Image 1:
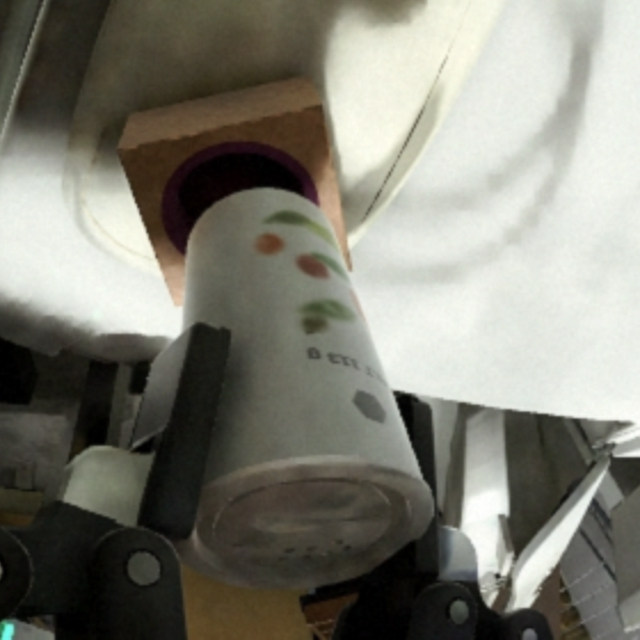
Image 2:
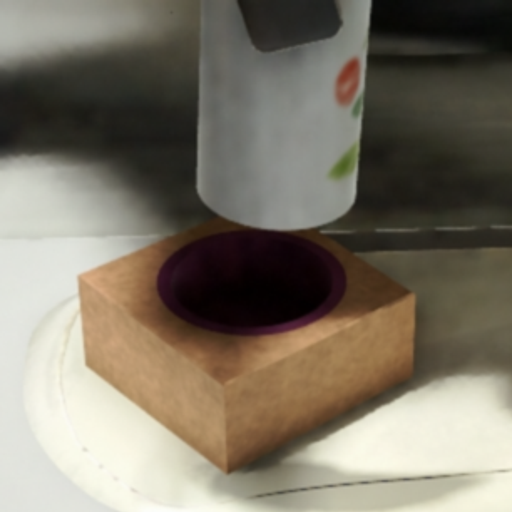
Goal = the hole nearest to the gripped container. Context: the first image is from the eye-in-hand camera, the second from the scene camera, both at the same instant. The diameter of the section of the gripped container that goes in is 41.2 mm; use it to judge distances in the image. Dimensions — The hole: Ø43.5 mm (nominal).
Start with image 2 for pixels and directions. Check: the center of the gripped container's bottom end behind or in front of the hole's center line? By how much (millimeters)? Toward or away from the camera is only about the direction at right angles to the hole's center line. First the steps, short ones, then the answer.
Image 2: leading end at (276, 189), hole at (252, 280)
Image 1: leading end at (262, 254), hole at (240, 212)
Let g be the gap along the axis, d the offset away from image 2's camera, and s the offset to the right in image 2
s ≈ 6.9 mm
In image 2 it looks 23.8 mm out along the axis: 0.83 g + 0.56 d = 23.8
In image 1 it looks 5.3 mm across the axis (right is positive): -0.89 d + 0.46 s = 5.3
Solving: g = 30.3 mm, d = -2.4 mm
=> 2.4 mm in front
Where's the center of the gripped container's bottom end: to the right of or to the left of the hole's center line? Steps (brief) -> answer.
Leading end at (276, 189), hole at (252, 280)
Gap along the axis ≈ 30.4 mm
Pushed straight in, it lands at (277, 285)
Its miss has a component of 25.6 px to the right
Scale that way ≈ 3.72 px/mm
Offset = 25.6 / 3.72 = 6.9 mm
=> Right
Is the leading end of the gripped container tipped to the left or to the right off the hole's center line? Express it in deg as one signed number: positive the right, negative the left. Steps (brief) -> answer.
Leading end at (276, 189)
30 mm back along its center line: (281, 86)
If it were straight, that would be at (275, 87)
The difference has a component of 7.0 px to the right
At about 3.99 px/mm, that's 7.0 / 3.99 = 1.8 mm
Its tail end leans asin(1.8 / 30) = 3° that way, so its leading end points to the left
=> -3
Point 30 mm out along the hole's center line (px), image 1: (243, 269)
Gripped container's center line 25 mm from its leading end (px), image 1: (270, 310)
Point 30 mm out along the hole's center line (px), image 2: (250, 186)
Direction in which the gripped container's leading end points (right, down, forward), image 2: [-0.12, 0.80, 0.59]
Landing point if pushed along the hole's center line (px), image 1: (256, 198)
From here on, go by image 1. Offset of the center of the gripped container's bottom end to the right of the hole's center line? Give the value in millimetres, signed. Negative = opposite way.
5.4
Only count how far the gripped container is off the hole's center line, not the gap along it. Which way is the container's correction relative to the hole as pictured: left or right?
Left
